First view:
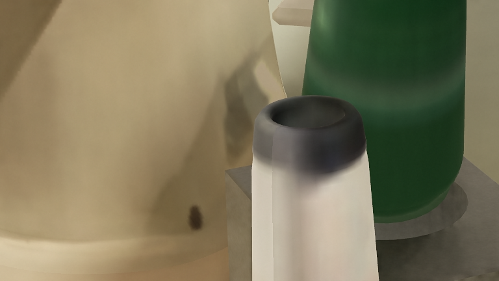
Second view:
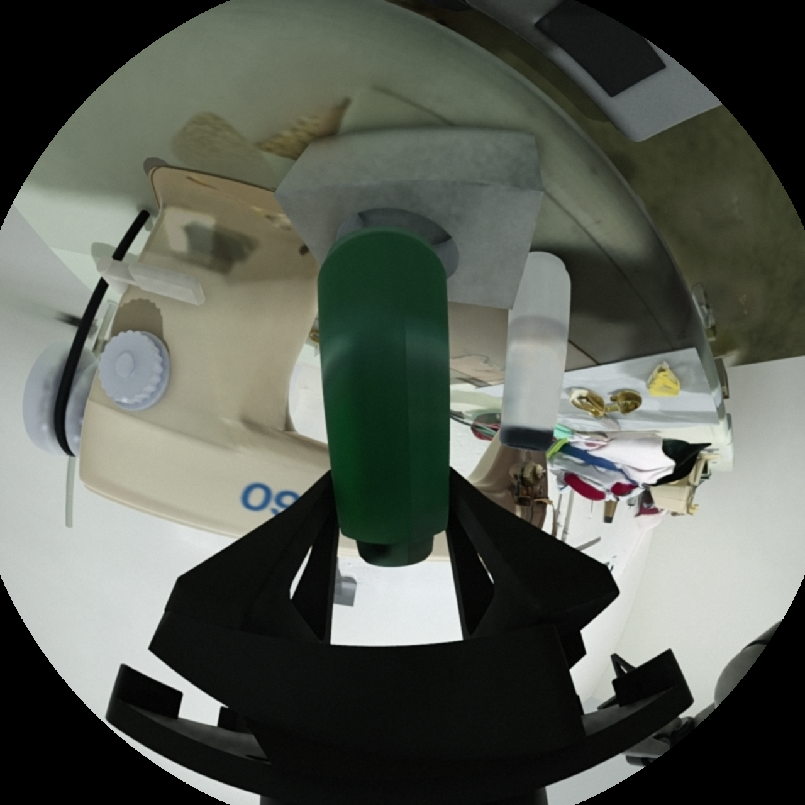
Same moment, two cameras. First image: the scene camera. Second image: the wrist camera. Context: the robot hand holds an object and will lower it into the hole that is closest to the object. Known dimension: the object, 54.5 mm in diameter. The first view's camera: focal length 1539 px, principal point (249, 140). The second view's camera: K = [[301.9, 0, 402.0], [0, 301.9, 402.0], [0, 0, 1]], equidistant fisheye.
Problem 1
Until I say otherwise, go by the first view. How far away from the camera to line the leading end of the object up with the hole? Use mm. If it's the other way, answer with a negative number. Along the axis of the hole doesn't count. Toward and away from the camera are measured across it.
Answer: -5.2

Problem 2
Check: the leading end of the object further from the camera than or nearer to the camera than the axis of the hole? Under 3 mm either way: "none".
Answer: Further

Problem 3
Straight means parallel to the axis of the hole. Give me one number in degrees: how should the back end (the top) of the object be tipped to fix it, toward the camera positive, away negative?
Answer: -14°

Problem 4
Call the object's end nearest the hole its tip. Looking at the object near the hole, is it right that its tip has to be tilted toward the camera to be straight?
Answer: Yes

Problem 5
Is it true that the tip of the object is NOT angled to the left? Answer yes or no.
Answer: no

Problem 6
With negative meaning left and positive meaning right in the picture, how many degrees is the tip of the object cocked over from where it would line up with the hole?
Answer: -3°

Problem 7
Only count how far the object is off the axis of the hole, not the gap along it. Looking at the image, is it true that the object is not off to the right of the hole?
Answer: Yes

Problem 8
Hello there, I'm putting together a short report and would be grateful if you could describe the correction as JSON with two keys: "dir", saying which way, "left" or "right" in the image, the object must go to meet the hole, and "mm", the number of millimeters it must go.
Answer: {"dir": "right", "mm": 1.5}
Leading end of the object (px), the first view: (377, 174)
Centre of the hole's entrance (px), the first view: (381, 200)
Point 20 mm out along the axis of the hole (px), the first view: (381, 144)
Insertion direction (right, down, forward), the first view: [0.03, 0.91, 0.41]
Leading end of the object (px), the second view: (381, 263)
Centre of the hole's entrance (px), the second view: (396, 253)
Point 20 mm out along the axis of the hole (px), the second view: (386, 288)
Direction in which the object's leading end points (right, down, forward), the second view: [-0.06, -0.98, 0.18]
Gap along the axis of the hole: 6.9 mm
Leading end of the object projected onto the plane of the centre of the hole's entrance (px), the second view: (384, 251)
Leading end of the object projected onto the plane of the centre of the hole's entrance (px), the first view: (377, 193)
